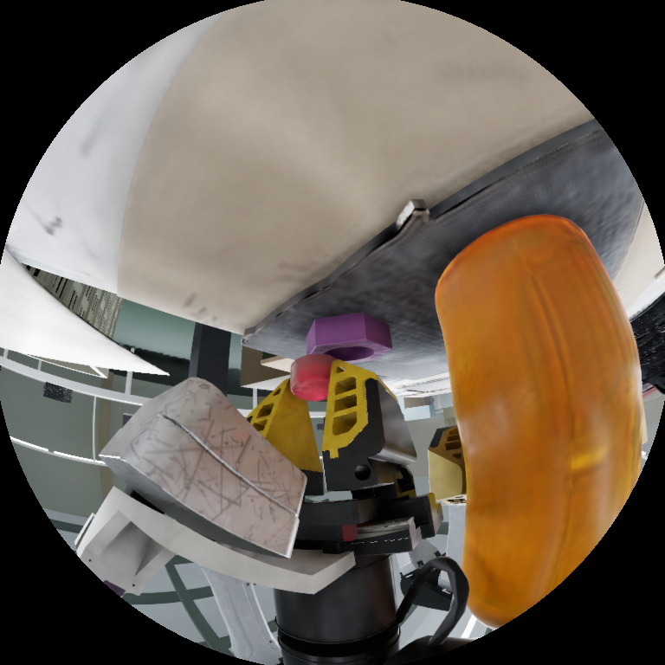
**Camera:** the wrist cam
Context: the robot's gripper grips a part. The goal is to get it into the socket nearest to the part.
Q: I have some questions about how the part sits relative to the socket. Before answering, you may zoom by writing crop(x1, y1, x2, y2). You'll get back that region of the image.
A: crop(200, 230, 410, 440)
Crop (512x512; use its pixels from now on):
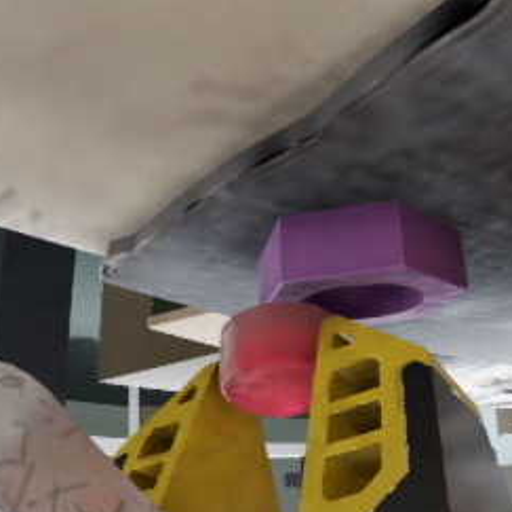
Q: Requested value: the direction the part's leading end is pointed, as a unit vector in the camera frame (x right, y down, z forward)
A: [-0.08, -0.76, 0.64]
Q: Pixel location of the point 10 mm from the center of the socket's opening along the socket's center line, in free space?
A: (364, 340)
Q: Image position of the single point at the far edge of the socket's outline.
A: (358, 319)
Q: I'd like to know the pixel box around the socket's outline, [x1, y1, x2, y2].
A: [297, 283, 424, 319]
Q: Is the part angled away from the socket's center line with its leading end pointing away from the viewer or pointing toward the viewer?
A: away
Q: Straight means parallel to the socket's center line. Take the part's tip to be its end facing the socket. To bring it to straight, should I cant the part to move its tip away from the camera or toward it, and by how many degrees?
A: Tip toward the camera, 19°
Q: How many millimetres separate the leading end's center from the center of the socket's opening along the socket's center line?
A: 7.8 mm
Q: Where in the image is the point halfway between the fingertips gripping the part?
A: (283, 348)
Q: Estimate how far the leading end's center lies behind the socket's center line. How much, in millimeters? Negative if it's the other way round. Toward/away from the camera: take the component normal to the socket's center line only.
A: -2.3
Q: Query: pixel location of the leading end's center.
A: (282, 334)
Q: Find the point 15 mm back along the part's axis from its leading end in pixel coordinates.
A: (284, 386)
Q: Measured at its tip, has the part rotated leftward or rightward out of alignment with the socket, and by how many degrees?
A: Leftward, 2°
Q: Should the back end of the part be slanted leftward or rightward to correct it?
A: It should be slanted leftward.
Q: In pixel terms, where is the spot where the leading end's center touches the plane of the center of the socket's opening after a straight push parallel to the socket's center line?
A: (281, 305)
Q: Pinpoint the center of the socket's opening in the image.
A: (361, 303)
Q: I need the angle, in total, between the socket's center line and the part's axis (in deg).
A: 19°
